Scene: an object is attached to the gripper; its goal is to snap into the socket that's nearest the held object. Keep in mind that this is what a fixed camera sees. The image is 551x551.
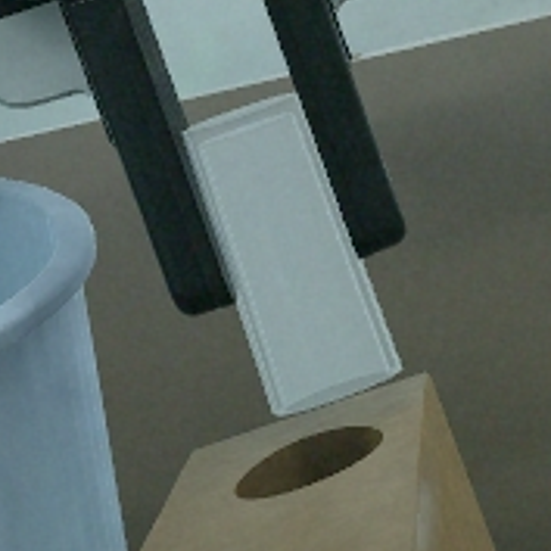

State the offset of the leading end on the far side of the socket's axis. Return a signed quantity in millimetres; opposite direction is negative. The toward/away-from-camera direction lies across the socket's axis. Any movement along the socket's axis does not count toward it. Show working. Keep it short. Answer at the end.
Leading end at (337, 391), socket at (308, 460)
Gap along the axis ≈ 4.3 mm
Pushed straight in, it lands at (350, 424)
Its miss has a component of 17.6 px away from the camera
Scale that way ≈ 2.51 px/mm
Offset = 17.6 / 2.51 = 7.0 mm
Answer: 7.0

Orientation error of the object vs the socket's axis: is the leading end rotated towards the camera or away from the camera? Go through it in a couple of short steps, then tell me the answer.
If it were straight, the object would be seen about 75° from end-on
It's seen about 83° from end-on
Its back end leans 83 - 75 = 8° away from the camera, so its leading end points towards the camera
Answer: Towards

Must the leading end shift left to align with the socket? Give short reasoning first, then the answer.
Leading end at (337, 391), socket at (308, 460)
Gap along the axis ≈ 4.3 mm
Pushed straight in, it lands at (350, 424)
Its miss has a component of 52.4 px right
Scale that way ≈ 8.78 px/mm
Offset = 52.4 / 8.78 = 6.0 mm
Answer: Yes

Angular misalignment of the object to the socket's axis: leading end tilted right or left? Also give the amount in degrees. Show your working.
Leading end at (337, 391)
30 mm back along its center line: (252, 148)
If it were straight, that would be at (245, 151)
The difference has a component of 7.9 px right
At about 8.71 px/mm, that's 7.9 / 8.71 = 0.9 mm
Its back end leans asin(0.9 / 30) = 2° that way, so its leading end points left
Answer: Left, 2 deg

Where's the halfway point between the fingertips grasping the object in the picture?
(293, 263)

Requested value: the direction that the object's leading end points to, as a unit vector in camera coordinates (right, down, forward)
[0.33, 0.94, 0.00]

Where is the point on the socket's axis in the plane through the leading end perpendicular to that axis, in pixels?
(294, 425)
